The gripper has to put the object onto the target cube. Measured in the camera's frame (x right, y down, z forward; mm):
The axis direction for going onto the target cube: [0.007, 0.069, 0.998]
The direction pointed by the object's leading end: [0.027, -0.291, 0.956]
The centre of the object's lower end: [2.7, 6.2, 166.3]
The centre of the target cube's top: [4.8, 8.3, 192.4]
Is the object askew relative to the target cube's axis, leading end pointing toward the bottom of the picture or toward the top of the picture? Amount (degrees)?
up, 21 degrees
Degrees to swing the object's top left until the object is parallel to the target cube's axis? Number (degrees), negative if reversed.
-1
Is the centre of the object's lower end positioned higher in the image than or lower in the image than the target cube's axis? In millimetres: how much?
0 mm
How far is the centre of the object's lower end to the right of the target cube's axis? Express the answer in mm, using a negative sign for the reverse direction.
-2
